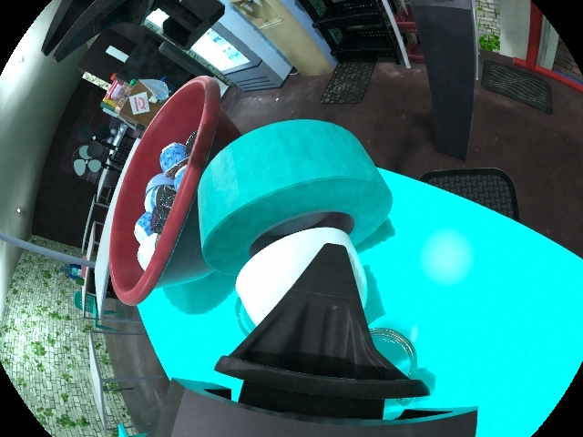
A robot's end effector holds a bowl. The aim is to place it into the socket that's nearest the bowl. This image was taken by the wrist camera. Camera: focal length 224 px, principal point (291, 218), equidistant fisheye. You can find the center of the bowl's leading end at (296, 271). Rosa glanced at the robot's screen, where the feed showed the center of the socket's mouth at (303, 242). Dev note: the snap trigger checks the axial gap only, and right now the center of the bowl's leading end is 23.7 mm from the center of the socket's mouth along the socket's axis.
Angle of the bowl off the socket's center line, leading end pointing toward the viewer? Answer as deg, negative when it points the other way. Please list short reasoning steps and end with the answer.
If it were straight, the bowl would be seen about 75° from end-on
It's seen about 63° from end-on
Its tail end leans 75 - 63 = 12° toward the viewer, so its leading end points away from the viewer
Answer: -12
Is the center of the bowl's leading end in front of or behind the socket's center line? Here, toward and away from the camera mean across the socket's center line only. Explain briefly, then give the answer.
Leading end at (296, 271), socket at (303, 242)
Gap along the axis ≈ 23.7 mm
Pushed straight in, it lands at (287, 239)
Its miss has a component of 7.6 px toward the viewer
Scale that way ≈ 0.51 px/mm
Offset = 7.6 / 0.51 = 14.9 mm
Answer: In front
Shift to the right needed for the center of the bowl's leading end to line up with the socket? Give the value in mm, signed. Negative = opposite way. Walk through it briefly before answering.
Leading end at (296, 271), socket at (303, 242)
Gap along the axis ≈ 23.7 mm
Pushed straight in, it lands at (287, 239)
Its miss has a component of 14.7 px to the left
Scale that way ≈ 1.36 px/mm
Offset = 14.7 / 1.36 = 10.8 mm
Answer: 10.8
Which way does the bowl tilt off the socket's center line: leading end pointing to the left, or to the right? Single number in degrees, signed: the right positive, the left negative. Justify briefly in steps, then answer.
Leading end at (296, 271)
10 mm back along its center line: (302, 283)
If it were straight, that would be at (300, 285)
The difference has a component of 2.3 px to the right
At about 1.54 px/mm, that's 2.3 / 1.54 = 1.5 mm
Its tail end leans asin(1.5 / 10) = 9° that way, so its leading end points to the left
Answer: -9
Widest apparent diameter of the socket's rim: 111 px
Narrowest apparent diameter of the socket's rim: 42 px
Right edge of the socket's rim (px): (354, 225)
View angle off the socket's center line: 69°
